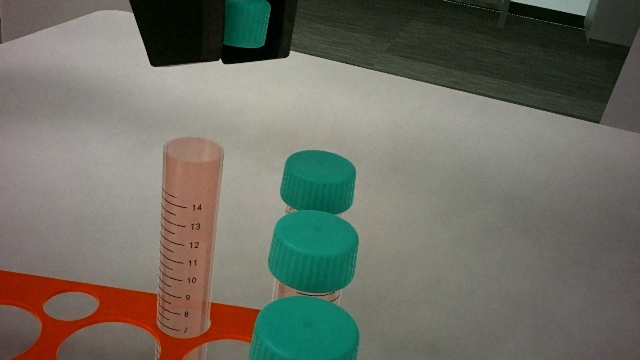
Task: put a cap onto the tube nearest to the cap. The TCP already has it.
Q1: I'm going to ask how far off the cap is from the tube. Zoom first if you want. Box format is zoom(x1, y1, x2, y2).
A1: zoom(80, 0, 360, 280)
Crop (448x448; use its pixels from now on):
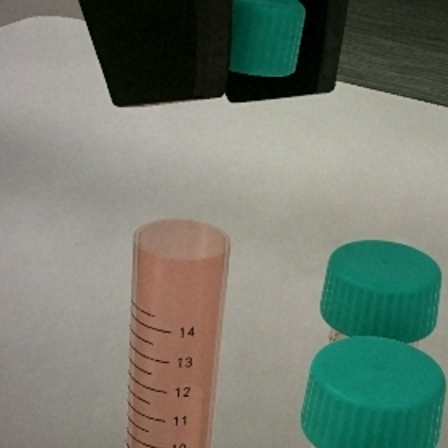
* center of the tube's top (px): [182, 238]
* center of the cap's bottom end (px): [231, 54]
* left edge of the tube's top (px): [132, 234]
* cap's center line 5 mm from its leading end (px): [237, 25]
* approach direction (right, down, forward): [-0.15, 0.88, 0.45]
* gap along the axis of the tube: 33 mm
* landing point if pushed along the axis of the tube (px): [215, 240]
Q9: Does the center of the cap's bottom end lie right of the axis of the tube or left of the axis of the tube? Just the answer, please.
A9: right
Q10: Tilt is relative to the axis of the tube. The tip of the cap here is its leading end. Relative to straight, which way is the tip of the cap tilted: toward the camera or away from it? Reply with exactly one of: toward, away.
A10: toward
